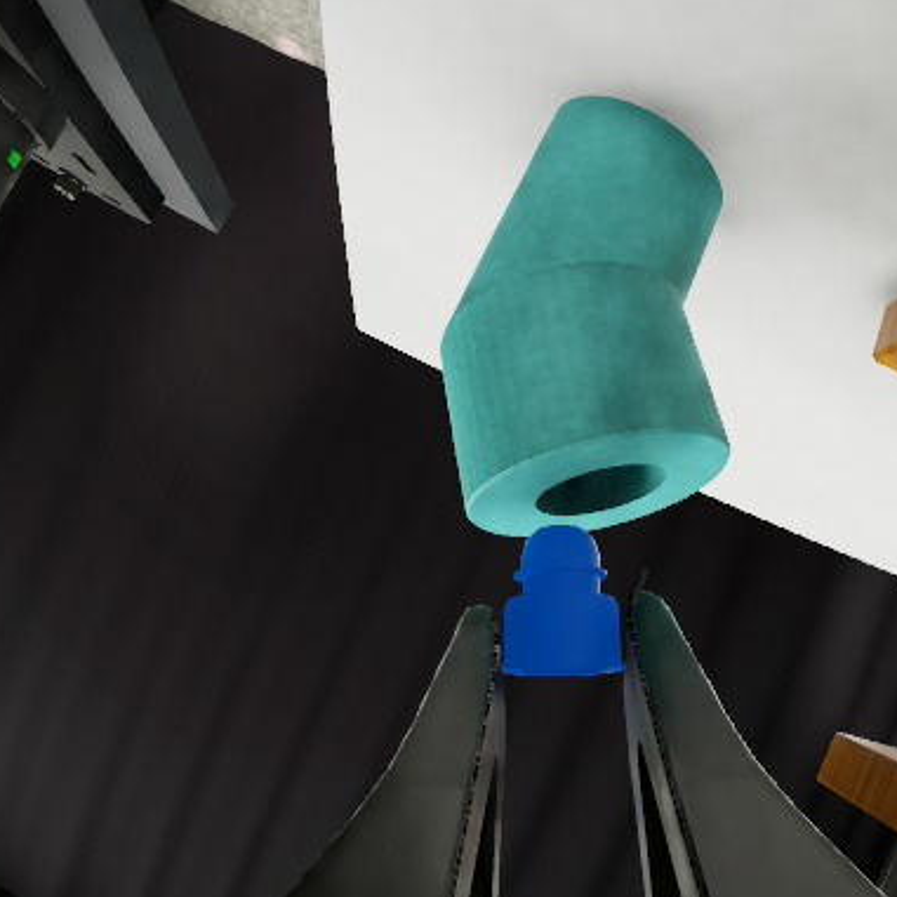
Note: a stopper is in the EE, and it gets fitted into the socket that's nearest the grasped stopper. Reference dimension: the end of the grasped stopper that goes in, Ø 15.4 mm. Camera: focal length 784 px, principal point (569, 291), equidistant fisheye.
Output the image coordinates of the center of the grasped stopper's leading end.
(559, 530)
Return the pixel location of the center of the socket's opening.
(601, 491)
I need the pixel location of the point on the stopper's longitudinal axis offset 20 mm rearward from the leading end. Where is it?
(563, 671)
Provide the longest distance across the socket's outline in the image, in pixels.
135 px
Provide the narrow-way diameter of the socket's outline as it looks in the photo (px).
41 px
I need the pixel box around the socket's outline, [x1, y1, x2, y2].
[535, 464, 666, 515]
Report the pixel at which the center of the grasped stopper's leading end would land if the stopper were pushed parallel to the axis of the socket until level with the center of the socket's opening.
(552, 496)
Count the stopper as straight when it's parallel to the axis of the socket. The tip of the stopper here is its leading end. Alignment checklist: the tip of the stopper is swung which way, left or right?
right
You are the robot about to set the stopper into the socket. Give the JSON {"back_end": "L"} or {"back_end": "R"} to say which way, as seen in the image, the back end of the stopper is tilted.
{"back_end": "L"}
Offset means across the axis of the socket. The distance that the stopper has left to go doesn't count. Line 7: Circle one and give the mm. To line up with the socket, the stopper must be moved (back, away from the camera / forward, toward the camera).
Back, away from the camera, 3 mm
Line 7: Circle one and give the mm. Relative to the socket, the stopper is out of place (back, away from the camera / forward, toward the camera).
Forward, toward the camera, 3 mm
